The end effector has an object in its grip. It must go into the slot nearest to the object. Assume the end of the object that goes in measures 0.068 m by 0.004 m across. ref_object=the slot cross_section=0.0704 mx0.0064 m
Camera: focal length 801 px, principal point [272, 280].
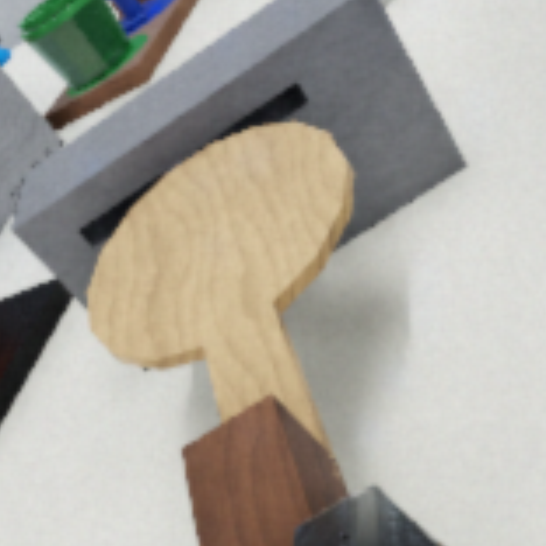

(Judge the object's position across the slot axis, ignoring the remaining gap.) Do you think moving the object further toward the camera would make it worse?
Yes

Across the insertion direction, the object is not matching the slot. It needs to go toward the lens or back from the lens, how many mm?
Back from the lens, 2.5 mm.

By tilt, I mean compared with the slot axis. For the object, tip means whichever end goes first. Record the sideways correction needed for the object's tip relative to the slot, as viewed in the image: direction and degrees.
Right, 2°

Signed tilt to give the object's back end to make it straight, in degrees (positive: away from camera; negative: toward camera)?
-7°
